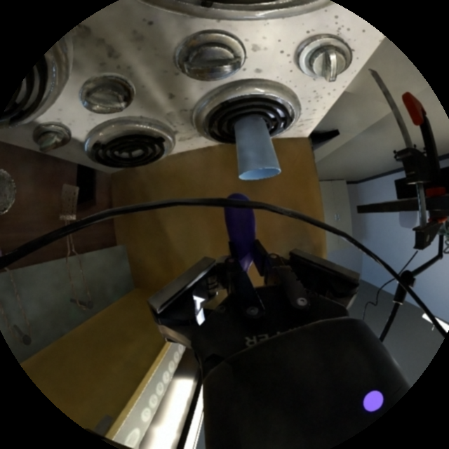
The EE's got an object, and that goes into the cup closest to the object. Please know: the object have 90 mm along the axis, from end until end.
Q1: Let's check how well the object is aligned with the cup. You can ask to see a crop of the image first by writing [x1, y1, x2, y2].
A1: [160, 130, 300, 270]
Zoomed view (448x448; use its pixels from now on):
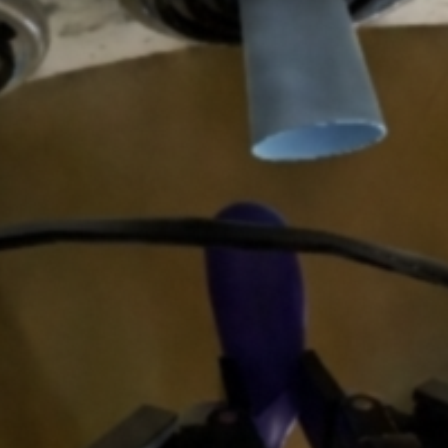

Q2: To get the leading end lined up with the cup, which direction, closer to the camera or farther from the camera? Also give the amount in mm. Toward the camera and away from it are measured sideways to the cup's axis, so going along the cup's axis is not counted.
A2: Unclear from this view: somewhere between 6.0 mm closer and 8.0 mm farther. I'd look again from closer, or from another side.

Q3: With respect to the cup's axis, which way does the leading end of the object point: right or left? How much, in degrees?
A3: left, 2°

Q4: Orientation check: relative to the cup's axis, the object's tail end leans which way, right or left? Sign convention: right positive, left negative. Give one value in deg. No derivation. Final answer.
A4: 2

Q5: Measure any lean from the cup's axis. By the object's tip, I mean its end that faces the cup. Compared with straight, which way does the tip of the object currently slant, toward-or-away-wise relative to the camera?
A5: Away from the camera

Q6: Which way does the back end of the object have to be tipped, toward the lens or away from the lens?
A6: Away from the lens

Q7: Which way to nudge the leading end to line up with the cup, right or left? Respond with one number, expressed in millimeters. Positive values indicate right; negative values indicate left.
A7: 30.4

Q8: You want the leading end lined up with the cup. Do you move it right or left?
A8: right

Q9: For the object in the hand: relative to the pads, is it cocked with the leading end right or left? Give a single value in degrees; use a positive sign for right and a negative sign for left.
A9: -4
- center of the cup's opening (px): [319, 142]
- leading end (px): [240, 204]
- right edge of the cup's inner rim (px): [383, 134]
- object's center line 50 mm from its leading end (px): [263, 349]
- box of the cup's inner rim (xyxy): [254, 123, 383, 159]
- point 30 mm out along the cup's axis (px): [332, 225]
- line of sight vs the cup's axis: 76°
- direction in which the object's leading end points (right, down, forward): [-0.13, -0.97, 0.22]
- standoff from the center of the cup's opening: 19.0 mm
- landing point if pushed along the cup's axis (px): [233, 151]
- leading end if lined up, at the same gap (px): [328, 194]
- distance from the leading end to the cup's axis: 30.9 mm
